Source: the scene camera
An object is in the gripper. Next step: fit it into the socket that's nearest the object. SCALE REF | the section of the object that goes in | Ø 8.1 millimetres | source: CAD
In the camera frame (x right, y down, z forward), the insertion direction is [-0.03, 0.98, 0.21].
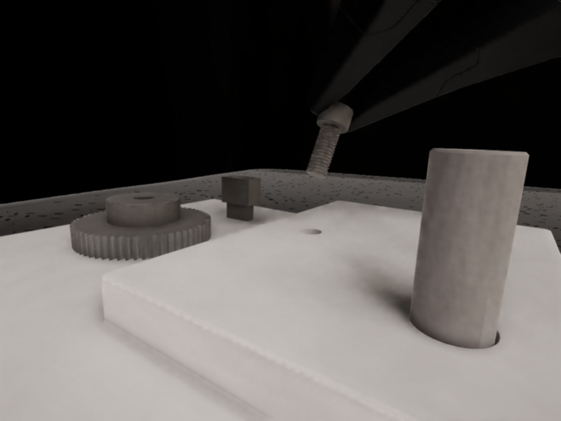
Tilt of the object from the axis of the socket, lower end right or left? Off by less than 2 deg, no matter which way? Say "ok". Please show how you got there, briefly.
Lower end at (315, 175)
20 mm back along its center line: (331, 127)
If it were straight, that would be at (318, 122)
The difference has a component of 13.7 px right
At about 2.6 px/mm, that's 13.7 / 2.6 = 5.3 mm
Its top leans asin(5.3 / 20) = 15° that way, so its lower end points left
Answer: Left
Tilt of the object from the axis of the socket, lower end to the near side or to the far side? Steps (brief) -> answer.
If it were straight, the object would be seen about 84° from end-on
It's seen about 102° from end-on
Its top leans 102 - 84 = 18° to the far side, so its lower end points to the near side
Answer: Near side
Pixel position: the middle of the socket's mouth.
(310, 231)
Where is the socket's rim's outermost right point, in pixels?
(321, 231)
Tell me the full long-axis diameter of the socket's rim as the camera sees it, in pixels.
22
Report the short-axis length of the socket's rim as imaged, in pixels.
6
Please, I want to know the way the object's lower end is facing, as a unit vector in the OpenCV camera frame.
[-0.32, 0.94, -0.07]
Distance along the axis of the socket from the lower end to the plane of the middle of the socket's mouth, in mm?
23.1 mm
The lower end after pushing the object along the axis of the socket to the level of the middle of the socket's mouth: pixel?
(312, 232)
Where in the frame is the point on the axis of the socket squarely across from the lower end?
(313, 174)
